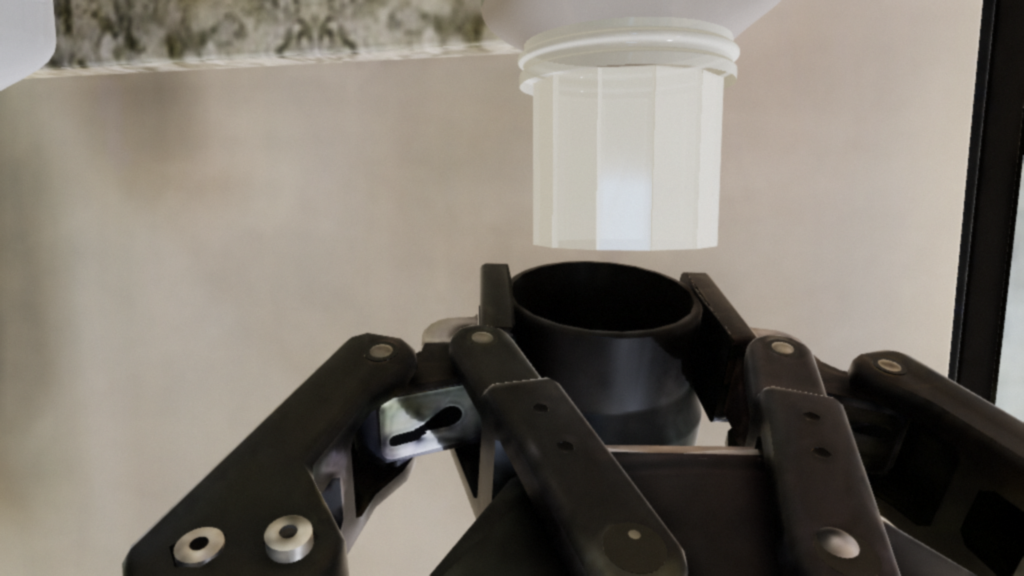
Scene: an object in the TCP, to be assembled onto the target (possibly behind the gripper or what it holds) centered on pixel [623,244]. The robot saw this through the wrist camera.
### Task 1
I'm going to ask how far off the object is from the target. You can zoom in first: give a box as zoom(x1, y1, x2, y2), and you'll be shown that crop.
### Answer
zoom(430, 190, 800, 560)
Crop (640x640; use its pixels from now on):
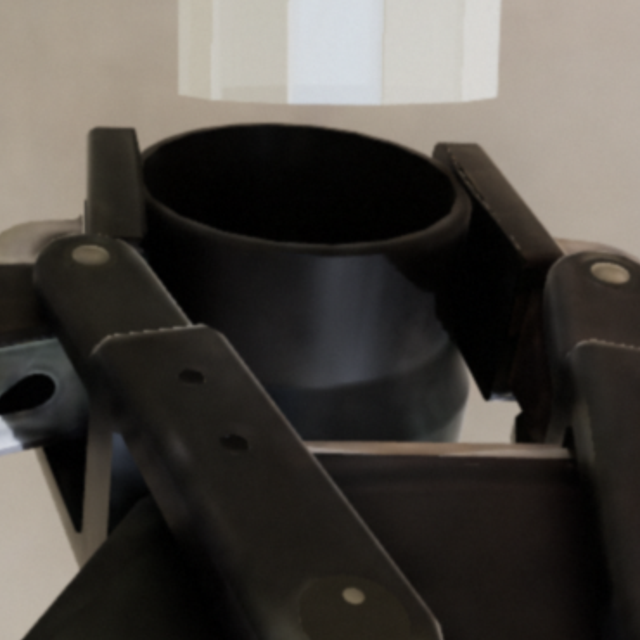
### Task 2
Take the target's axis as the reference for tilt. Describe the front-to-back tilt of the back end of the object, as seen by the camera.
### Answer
Leaning away from the camera
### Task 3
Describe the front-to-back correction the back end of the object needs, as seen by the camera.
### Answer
Leaning toward the camera
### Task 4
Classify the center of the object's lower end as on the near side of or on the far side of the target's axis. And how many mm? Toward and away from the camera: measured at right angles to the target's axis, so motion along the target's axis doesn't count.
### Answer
Can't tell exactly from this view: probably between 9.0 mm to the near side and 6.0 mm to the far side. I'd look again from closer, or from another side.
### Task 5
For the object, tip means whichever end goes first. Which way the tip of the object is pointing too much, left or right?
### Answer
It points too much to the right.
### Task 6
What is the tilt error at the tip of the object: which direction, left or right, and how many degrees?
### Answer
Right, 3°
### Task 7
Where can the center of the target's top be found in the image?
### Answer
x=334, y=93
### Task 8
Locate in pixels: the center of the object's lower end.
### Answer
x=296, y=176
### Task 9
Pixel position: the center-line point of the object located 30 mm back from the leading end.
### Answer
x=281, y=364
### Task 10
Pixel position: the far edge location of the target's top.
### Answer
x=332, y=85
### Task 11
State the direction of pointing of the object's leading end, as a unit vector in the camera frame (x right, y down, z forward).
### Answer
[0.02, -0.93, -0.37]
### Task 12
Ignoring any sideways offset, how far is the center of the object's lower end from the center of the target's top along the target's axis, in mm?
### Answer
11.6 mm
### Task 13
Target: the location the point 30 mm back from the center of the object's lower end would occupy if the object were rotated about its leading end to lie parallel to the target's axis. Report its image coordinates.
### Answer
x=291, y=387
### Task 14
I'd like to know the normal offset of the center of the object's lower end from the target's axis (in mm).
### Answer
5.7 mm
